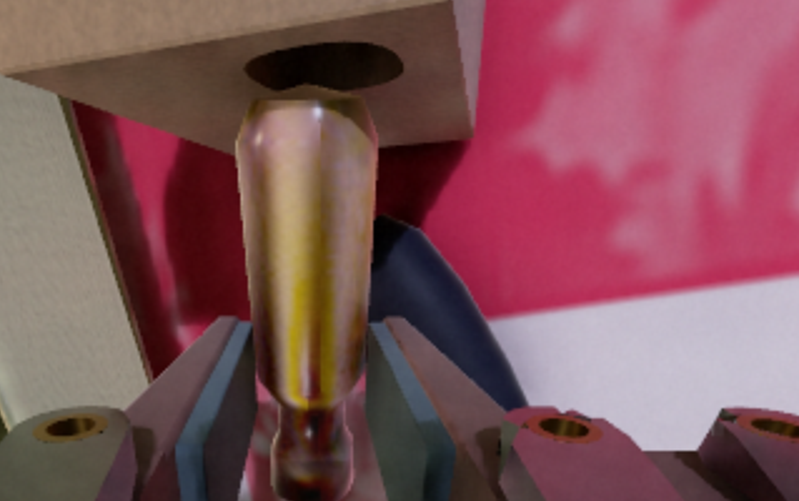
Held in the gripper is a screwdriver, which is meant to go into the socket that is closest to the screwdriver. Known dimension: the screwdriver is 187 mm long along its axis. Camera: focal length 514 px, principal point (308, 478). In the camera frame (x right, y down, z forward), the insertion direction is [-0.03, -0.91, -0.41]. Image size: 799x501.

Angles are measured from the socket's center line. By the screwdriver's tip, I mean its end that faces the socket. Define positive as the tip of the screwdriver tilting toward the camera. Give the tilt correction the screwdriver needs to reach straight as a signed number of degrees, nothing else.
-13

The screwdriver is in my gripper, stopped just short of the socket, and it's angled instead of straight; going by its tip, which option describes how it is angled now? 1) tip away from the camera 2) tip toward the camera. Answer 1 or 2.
2

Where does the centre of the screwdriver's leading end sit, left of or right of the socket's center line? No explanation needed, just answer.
Left

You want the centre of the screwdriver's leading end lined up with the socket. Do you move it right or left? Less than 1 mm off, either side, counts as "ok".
Right
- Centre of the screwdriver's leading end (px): (307, 84)
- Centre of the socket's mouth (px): (325, 71)
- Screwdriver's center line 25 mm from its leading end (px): (309, 251)
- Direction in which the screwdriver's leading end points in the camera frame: [-0.02, -0.79, -0.61]
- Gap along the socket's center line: 0.1 cm
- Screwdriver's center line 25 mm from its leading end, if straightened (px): (311, 255)
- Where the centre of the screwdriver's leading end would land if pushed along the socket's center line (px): (306, 75)
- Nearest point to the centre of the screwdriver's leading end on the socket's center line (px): (325, 80)
